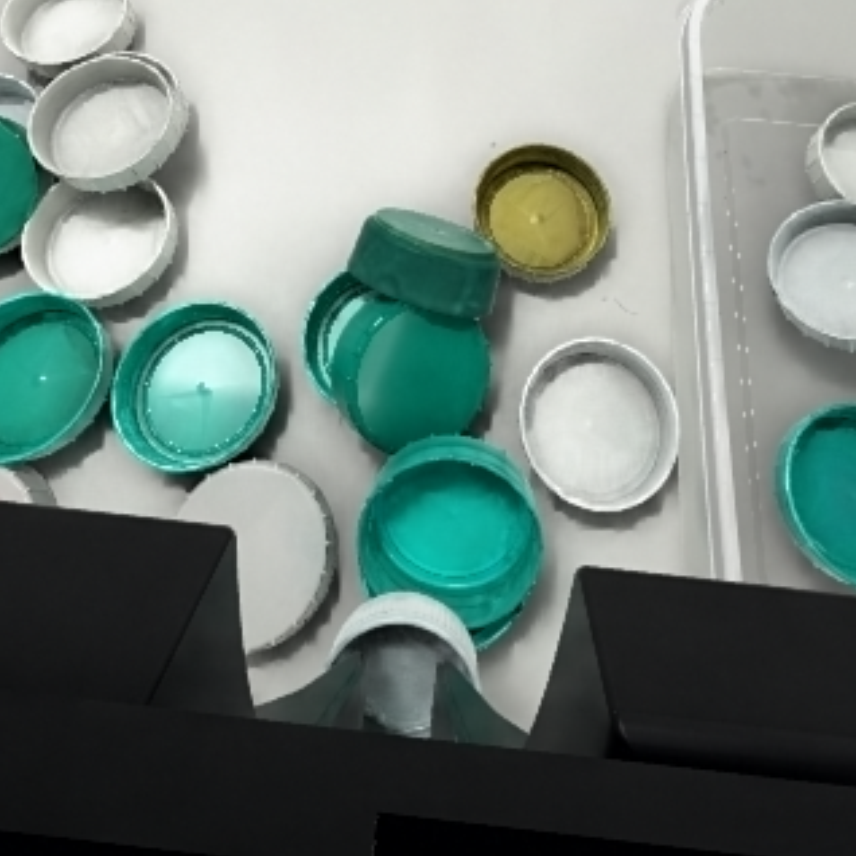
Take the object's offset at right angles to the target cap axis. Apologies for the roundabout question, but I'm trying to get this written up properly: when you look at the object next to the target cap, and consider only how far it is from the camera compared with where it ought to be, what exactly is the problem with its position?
It's too far from the camera

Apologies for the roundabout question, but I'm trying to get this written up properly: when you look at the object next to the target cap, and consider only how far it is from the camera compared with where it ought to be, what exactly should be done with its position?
Move it closer to the camera

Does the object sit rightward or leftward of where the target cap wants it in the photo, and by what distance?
Leftward, 6 mm

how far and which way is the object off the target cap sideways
6 mm left

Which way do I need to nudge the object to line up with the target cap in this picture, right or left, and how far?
Right, 6 mm

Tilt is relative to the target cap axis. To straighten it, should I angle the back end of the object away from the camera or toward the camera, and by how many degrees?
Away from the camera, 8 degrees
